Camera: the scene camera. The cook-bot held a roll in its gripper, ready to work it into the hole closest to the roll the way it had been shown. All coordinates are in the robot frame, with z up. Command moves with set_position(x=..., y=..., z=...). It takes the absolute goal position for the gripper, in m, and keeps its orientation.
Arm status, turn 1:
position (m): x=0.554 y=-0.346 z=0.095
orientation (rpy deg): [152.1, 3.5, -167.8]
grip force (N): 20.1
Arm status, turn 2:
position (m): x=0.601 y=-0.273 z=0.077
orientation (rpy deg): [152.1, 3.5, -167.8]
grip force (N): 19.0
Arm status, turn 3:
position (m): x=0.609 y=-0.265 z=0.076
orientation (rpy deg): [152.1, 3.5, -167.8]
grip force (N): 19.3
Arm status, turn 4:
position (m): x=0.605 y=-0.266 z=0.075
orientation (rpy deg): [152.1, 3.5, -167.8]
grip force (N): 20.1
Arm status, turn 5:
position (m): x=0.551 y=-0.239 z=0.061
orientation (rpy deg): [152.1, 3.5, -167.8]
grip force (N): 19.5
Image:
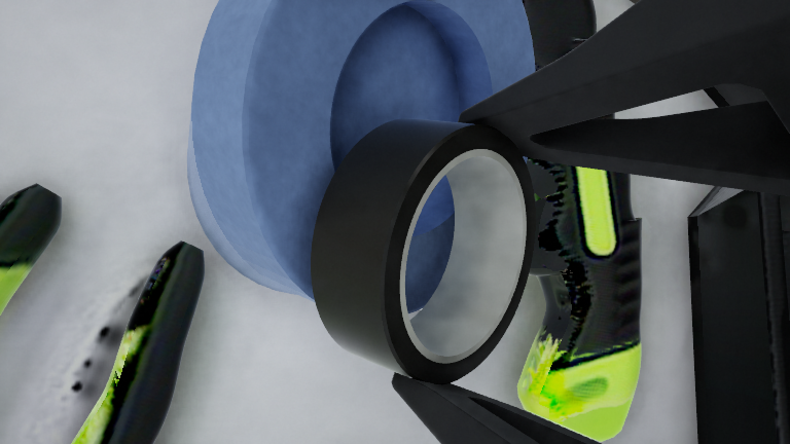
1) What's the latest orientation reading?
[152.1, 3.5, -167.8]

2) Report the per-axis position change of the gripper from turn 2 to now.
x=-0.050 y=0.034 z=-0.016
